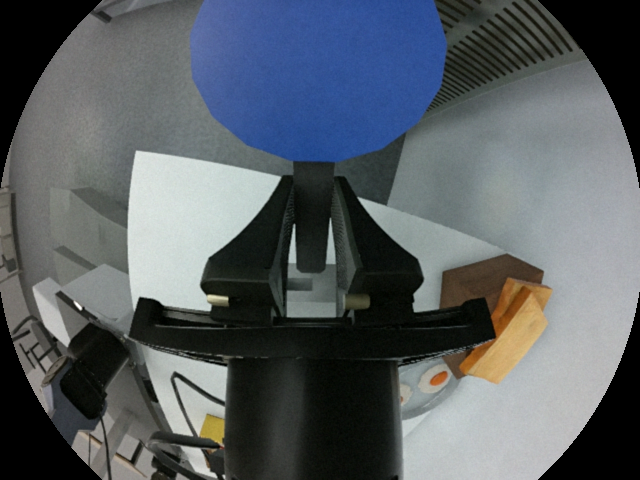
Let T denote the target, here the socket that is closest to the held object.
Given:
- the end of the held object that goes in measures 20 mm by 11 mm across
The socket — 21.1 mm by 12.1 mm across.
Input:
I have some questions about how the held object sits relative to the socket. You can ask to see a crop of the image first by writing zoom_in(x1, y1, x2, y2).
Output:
zoom_in(240, 170, 390, 320)
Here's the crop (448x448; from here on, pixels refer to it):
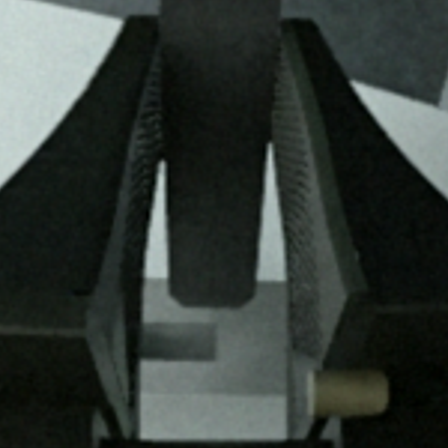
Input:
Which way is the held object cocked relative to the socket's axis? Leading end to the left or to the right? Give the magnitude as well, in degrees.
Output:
1 degree right
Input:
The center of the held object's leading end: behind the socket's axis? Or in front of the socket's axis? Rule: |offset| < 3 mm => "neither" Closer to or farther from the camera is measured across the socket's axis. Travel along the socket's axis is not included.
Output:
neither
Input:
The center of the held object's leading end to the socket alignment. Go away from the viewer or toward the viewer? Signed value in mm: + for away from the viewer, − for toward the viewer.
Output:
-1.8
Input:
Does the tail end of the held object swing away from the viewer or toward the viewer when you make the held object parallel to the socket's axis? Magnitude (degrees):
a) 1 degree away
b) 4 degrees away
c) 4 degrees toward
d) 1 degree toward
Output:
c
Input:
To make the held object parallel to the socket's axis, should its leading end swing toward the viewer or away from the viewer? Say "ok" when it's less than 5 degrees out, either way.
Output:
ok
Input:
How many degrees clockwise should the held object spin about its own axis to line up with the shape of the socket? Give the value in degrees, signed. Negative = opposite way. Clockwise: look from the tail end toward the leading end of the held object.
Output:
0
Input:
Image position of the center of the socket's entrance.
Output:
(177, 341)
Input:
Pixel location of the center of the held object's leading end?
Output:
(211, 301)
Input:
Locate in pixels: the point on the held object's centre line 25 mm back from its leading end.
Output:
(213, 225)
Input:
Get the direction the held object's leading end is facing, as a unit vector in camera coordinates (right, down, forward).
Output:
[-0.04, 0.75, 0.66]
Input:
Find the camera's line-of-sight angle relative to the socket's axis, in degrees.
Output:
34
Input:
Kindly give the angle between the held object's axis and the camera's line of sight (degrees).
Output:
41
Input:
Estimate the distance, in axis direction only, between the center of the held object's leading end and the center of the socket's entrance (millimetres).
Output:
15.0
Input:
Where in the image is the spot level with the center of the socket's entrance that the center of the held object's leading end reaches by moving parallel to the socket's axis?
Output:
(209, 336)
